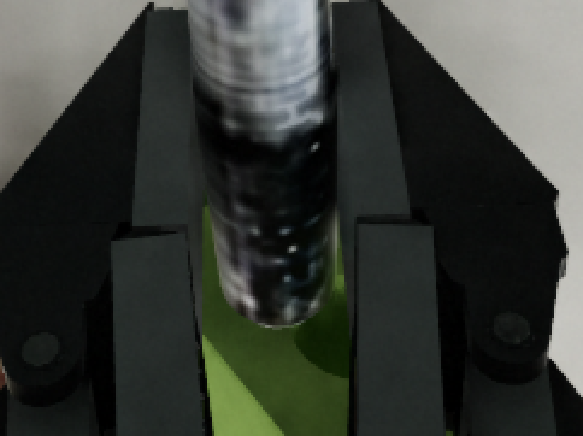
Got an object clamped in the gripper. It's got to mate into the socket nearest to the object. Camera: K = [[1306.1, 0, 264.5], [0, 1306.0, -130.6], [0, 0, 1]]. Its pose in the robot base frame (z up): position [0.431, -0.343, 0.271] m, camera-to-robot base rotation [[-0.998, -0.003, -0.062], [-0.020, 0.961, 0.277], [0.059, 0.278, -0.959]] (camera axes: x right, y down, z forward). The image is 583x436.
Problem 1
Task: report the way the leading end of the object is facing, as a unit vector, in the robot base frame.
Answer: [-0.09, 0.95, -0.29]

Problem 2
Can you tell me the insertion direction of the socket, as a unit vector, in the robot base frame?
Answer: [0.06, 0.96, -0.28]

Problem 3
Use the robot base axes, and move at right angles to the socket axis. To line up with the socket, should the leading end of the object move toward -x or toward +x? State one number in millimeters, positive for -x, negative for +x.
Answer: 12

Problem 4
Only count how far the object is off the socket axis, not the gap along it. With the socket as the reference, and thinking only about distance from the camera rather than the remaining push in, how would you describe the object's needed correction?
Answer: Further from the camera

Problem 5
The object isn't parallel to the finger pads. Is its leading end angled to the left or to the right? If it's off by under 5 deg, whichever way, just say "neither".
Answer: neither

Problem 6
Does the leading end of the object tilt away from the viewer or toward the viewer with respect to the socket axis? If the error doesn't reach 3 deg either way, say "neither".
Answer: neither

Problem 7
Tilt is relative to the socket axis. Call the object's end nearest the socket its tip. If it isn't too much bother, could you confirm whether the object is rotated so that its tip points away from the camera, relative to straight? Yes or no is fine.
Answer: Yes

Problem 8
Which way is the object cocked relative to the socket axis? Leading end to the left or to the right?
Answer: Right
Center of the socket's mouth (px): [351, 325]
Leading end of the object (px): [279, 290]
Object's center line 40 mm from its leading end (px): [265, 83]
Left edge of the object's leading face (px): [228, 284]
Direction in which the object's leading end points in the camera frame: [0.05, 0.84, 0.55]
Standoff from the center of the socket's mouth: 9 mm
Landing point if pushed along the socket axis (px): [273, 332]
